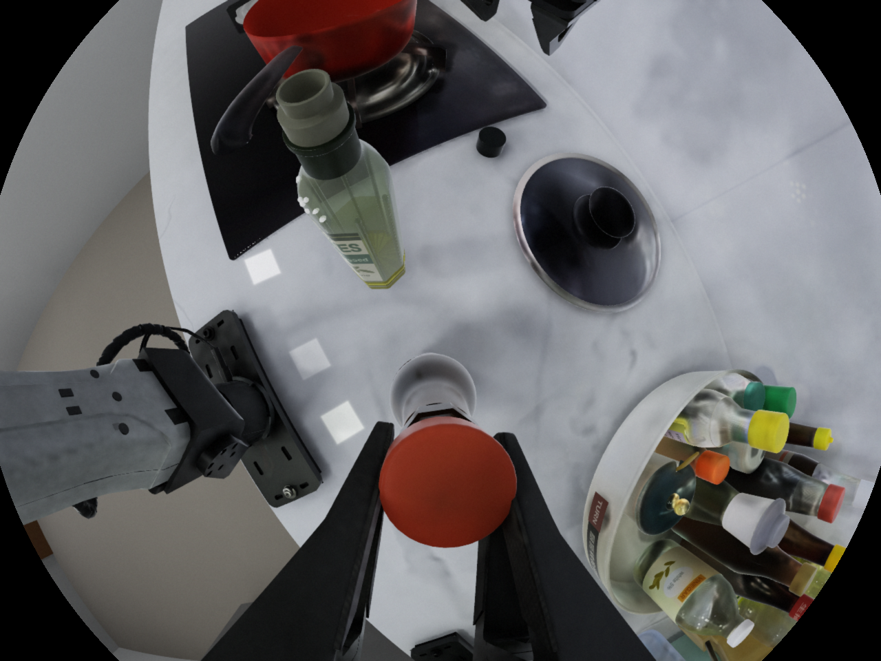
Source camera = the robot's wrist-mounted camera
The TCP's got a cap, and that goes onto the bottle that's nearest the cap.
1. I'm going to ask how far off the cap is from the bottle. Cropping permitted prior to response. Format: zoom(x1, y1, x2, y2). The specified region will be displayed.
zoom(350, 380, 550, 580)
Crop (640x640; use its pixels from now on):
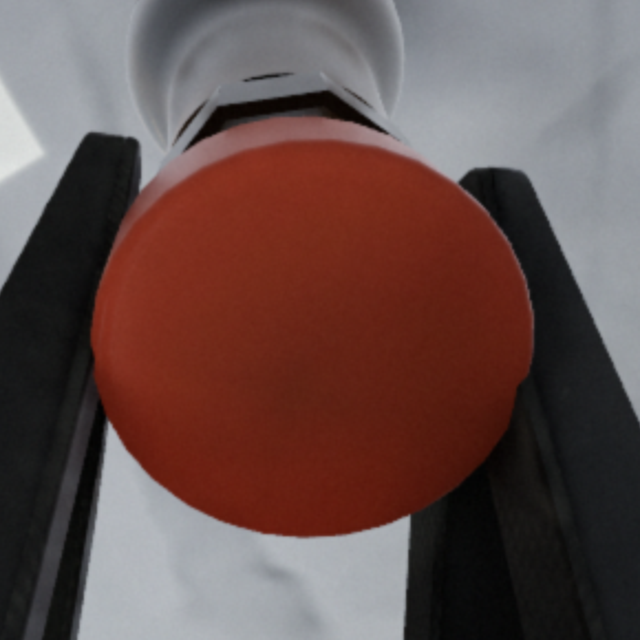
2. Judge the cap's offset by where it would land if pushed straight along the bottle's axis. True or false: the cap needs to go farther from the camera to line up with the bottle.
False
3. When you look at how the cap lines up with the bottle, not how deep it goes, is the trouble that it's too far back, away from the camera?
Yes
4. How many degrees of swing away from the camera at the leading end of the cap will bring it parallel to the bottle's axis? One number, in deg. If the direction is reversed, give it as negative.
-3
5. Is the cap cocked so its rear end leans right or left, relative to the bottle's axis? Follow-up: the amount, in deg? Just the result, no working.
3° right
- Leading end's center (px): [299, 296]
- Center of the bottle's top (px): [292, 223]
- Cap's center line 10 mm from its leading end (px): [314, 339]
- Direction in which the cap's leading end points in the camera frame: [-0.09, 0.12, 0.99]
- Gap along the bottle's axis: 11.0 mm
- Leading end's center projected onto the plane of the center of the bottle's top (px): [292, 251]
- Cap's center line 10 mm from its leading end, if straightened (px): [308, 347]
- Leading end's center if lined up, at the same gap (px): [299, 265]
